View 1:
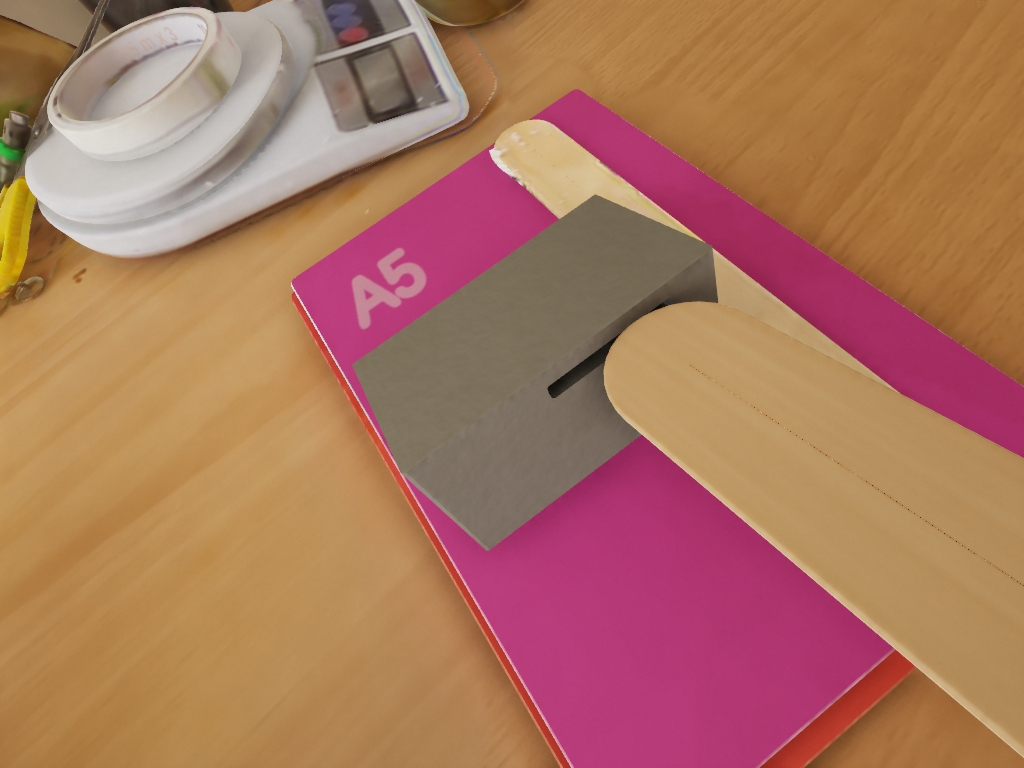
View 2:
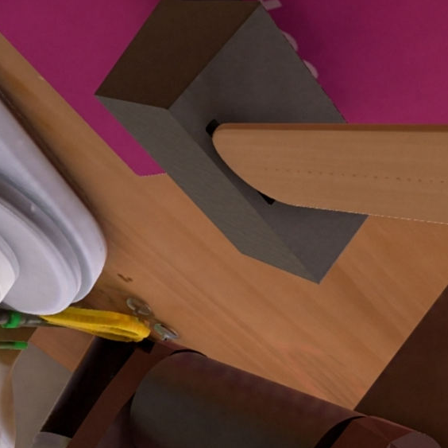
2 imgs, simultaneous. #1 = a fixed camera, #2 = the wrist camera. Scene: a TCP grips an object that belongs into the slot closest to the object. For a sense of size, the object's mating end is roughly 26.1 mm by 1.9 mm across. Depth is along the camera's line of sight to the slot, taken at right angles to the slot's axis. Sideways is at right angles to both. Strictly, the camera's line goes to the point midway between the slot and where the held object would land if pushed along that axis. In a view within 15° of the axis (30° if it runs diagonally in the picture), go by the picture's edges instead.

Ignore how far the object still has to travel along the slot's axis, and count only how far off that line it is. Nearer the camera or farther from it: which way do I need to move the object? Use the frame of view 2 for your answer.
Farther from it.
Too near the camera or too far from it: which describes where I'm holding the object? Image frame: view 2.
Too near the camera.
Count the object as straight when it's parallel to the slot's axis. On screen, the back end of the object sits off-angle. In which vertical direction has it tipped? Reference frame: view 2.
Up
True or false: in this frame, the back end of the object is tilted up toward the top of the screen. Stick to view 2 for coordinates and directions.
True
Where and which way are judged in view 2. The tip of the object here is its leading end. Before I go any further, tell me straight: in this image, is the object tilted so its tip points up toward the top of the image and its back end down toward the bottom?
No
